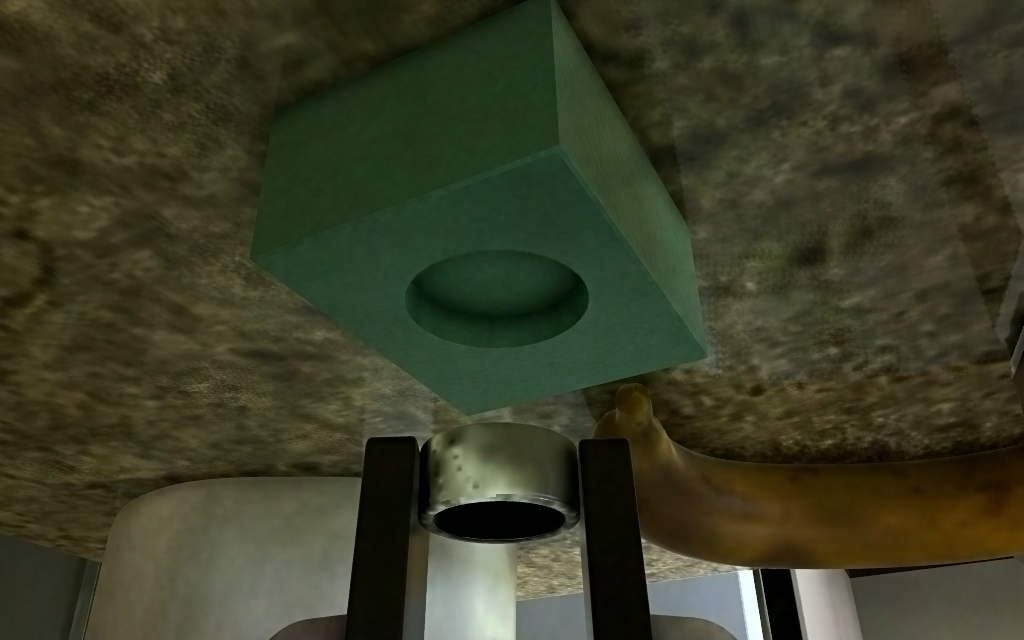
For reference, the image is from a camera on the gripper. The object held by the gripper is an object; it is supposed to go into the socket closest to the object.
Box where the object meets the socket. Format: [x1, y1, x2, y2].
[270, 160, 700, 590]
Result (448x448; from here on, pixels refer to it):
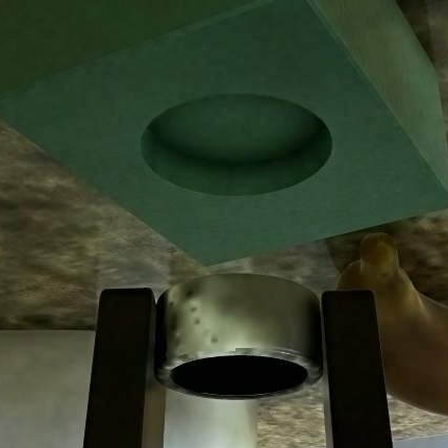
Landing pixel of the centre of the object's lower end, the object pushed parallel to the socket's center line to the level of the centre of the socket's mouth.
(236, 164)
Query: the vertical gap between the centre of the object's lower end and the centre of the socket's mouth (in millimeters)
24 mm
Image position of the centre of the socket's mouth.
(236, 149)
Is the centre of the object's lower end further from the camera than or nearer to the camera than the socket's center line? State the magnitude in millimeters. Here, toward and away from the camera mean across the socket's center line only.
Further, 5 mm
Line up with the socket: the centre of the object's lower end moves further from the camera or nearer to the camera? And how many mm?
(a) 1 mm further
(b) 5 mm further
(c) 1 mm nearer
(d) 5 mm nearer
d
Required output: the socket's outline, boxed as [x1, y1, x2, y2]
[141, 93, 332, 195]
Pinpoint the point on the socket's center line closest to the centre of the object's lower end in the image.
(238, 292)
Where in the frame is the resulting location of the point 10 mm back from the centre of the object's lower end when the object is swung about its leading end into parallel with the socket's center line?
(239, 370)
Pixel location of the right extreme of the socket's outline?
(332, 148)
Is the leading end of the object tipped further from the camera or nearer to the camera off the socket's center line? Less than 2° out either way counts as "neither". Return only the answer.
neither
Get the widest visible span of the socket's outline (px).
192 px
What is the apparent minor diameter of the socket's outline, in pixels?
103 px
